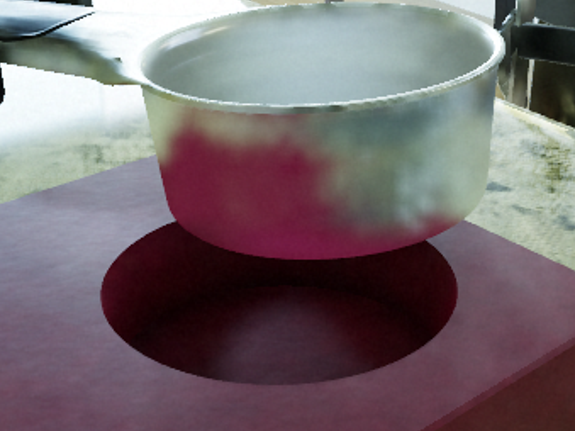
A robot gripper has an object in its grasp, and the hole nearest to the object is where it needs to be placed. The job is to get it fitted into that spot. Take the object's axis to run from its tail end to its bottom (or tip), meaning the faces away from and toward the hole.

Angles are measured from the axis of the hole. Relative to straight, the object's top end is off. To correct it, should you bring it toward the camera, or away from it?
toward
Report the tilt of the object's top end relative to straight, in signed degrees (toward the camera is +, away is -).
-3°
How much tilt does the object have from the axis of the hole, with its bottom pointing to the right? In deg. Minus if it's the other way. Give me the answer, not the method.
4
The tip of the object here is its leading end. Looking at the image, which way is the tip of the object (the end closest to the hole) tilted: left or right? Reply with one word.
right
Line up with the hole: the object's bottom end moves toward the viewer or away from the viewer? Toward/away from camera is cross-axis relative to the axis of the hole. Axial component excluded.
Toward
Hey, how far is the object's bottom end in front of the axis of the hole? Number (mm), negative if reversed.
-15.7
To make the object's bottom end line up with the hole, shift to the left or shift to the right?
Left
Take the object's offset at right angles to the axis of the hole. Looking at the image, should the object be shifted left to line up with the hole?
Yes
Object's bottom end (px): (327, 194)
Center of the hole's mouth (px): (281, 281)
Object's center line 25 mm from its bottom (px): (318, 51)
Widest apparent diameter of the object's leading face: 315 px
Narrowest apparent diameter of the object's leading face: 123 px
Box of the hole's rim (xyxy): [100, 202, 457, 385]
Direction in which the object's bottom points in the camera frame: [0.04, 0.88, 0.47]
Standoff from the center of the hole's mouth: 8.0 mm
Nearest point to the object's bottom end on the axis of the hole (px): (280, 237)
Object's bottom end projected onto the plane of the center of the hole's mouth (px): (327, 235)
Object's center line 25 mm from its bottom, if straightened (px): (329, 53)
